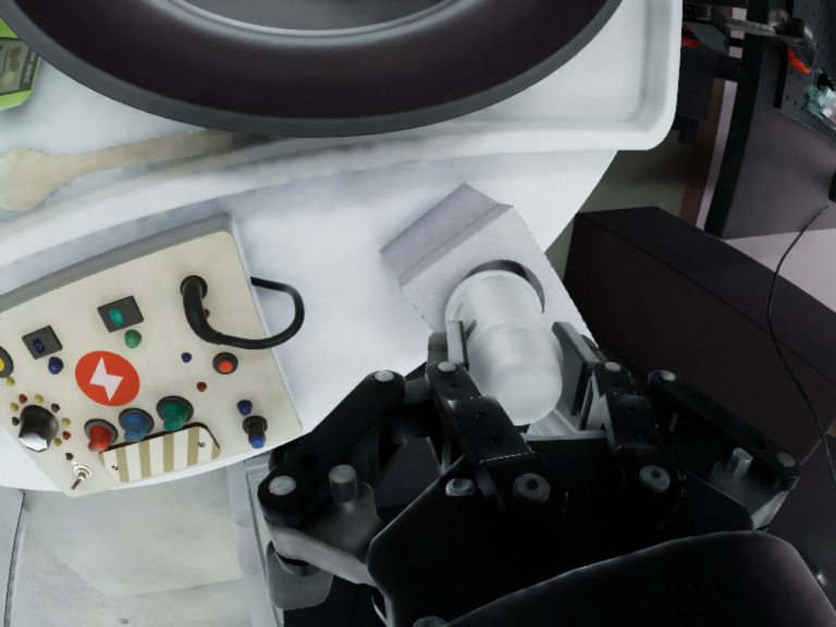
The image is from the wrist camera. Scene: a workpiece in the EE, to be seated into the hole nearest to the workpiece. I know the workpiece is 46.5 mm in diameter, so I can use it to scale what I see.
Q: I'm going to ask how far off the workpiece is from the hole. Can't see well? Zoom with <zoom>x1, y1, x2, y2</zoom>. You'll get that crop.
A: <zoom>370, 180, 620, 430</zoom>
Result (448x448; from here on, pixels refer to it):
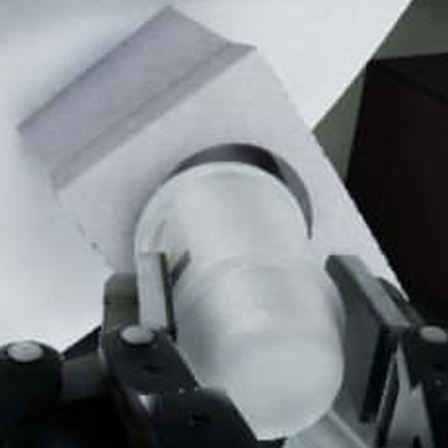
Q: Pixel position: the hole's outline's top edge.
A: (235, 143)
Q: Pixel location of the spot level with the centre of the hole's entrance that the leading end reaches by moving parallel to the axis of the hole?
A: (215, 238)
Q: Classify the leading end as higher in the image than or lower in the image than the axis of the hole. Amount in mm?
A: 2.5 mm lower
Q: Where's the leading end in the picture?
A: (221, 245)
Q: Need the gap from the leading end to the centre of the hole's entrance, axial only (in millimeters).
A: 6.2
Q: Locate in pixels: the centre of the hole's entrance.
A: (231, 229)
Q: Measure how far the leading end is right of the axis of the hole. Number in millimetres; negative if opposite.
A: -4.4
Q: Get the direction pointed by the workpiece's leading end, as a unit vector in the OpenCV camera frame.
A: [0.02, -0.36, 0.93]
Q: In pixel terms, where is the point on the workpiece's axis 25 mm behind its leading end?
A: (236, 284)
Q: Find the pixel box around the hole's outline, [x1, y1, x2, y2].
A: [146, 143, 312, 309]
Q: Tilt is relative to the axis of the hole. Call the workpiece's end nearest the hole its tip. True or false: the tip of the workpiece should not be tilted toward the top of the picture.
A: True
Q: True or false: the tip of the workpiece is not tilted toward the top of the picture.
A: False
